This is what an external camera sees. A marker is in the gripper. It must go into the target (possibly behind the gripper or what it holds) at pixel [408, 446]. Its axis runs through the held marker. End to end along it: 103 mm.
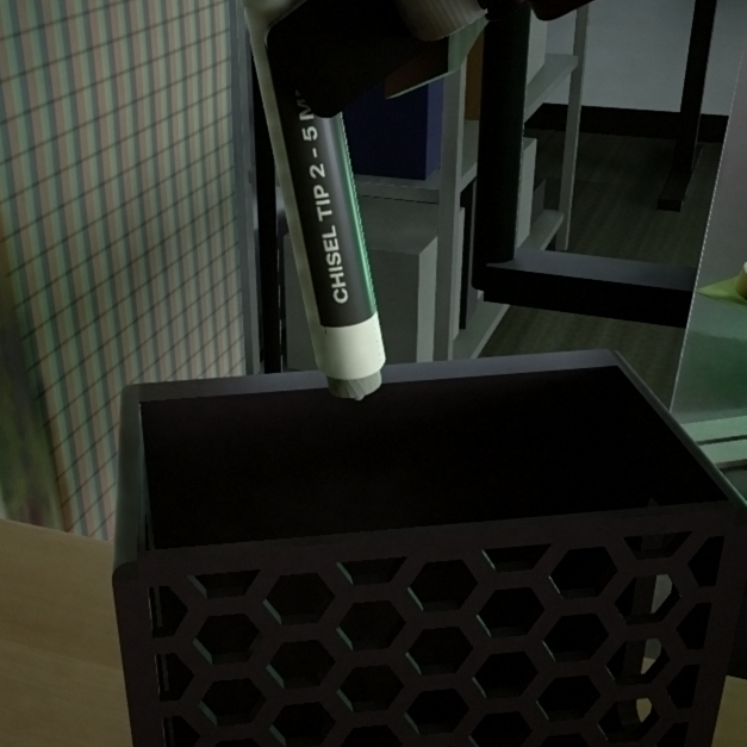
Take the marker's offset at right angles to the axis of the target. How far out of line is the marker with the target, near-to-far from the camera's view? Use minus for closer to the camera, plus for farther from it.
+18.5 mm

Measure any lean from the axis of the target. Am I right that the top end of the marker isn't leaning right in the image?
Yes

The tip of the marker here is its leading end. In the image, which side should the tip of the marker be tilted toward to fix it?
Left

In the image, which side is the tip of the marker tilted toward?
Right

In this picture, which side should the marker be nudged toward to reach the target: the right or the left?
It should be nudged toward the right.

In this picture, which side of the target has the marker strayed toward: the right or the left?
It has strayed toward the left.
